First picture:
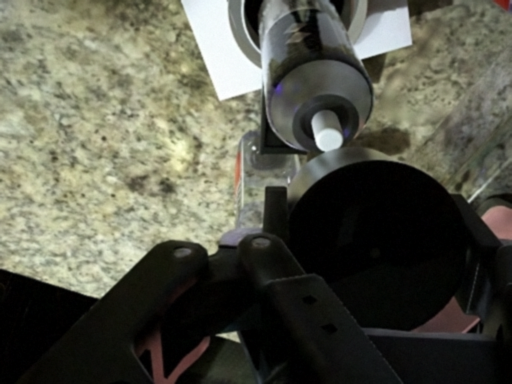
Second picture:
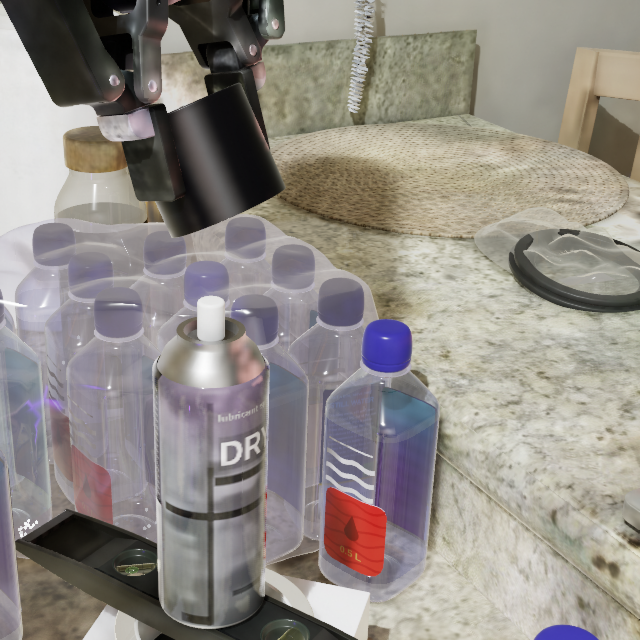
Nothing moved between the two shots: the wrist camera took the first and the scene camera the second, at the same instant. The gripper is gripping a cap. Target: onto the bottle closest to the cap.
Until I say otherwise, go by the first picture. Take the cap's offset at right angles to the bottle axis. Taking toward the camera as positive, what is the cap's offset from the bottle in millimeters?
-7.9 mm
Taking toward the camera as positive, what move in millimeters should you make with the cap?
7.9 mm
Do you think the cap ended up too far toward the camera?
No
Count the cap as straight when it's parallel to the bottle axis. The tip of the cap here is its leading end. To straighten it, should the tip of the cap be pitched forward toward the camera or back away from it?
The tip should be pitched forward toward the camera.
